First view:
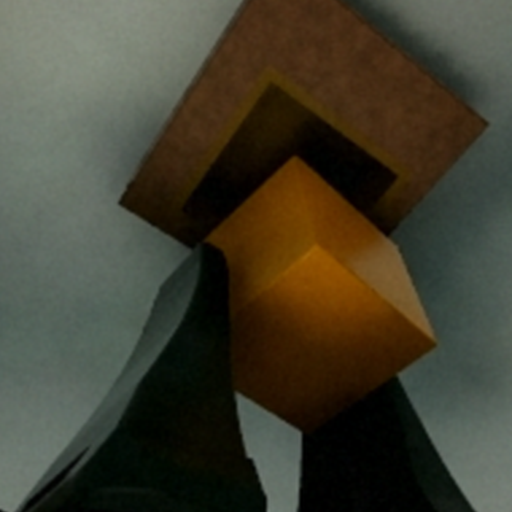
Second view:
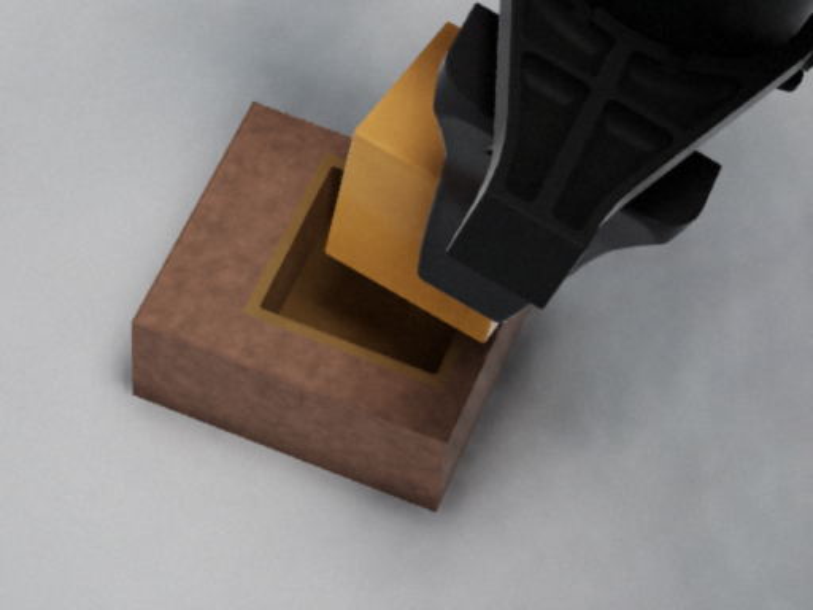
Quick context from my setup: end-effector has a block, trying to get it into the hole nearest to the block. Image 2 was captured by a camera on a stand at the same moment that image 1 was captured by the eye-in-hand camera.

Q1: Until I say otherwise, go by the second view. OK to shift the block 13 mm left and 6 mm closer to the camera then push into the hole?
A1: No. Tilt the block's back end 6° left and 6° closer to the camera, pivoting on its leading end. Turn it 9° counterclockwise, as seen from its back end. Then make that move, and push it straight in.

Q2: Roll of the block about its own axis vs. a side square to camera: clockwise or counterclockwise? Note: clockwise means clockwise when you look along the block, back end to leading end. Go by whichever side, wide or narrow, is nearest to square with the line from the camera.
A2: Clockwise
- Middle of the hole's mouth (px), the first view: (287, 193)
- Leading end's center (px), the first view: (292, 250)
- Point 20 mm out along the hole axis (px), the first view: (291, 225)
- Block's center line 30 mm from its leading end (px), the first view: (306, 323)
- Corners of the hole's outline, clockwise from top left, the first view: (271, 79), (399, 176), (302, 288), (179, 210)
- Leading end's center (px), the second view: (447, 241)
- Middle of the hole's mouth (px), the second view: (382, 268)
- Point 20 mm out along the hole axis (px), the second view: (388, 215)
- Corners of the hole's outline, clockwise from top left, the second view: (331, 165), (504, 229), (435, 375), (257, 307)
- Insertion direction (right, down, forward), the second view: [-0.07, 0.54, 0.84]
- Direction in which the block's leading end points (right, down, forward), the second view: [-0.18, 0.61, 0.77]
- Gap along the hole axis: 4 mm
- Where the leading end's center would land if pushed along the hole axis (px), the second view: (445, 252)
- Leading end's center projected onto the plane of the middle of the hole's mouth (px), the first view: (291, 243)

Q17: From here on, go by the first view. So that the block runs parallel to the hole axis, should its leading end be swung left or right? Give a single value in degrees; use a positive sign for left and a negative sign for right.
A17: -3
